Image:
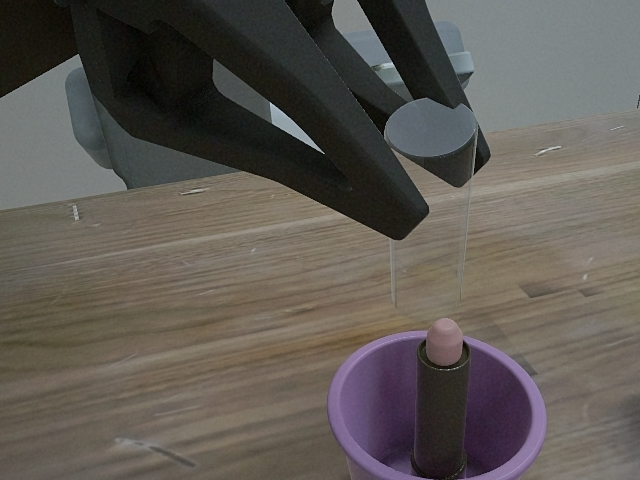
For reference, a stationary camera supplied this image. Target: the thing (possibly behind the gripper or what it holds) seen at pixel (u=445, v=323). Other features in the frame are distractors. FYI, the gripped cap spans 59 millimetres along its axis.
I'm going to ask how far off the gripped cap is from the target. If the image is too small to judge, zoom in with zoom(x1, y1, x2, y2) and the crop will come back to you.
zoom(320, 180, 520, 380)
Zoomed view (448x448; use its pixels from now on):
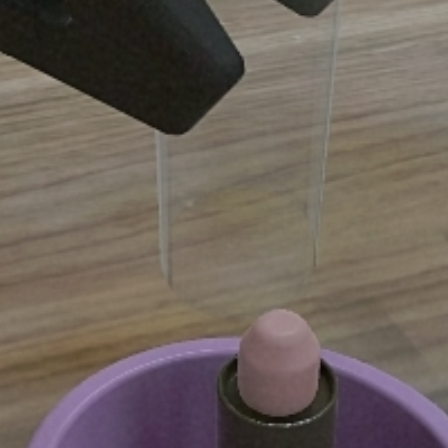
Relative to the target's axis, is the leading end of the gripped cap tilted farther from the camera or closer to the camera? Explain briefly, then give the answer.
If it were straight, the gripped cap would be seen about 54° from end-on
It's seen about 34° from end-on
Its rear end leans 54 - 34 = 20° closer to the camera, so its leading end points farther from the camera
Answer: farther
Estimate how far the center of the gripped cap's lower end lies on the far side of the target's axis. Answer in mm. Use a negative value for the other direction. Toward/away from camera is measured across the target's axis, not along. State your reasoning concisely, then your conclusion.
Leading end at [238, 250], target at [281, 322]
Gap along the axis ≈ 6.6 mm
Pushed straight on, it lands at [237, 292]
Its miss has a component of 27.0 px farther from the camera
Scale that way ≈ 4.94 px/mm
Offset = 27.0 / 4.94 = 5.5 mm
Answer: 5.5
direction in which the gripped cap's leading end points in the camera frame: [0.13, 0.63, 0.76]
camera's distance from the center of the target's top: 16.6 cm
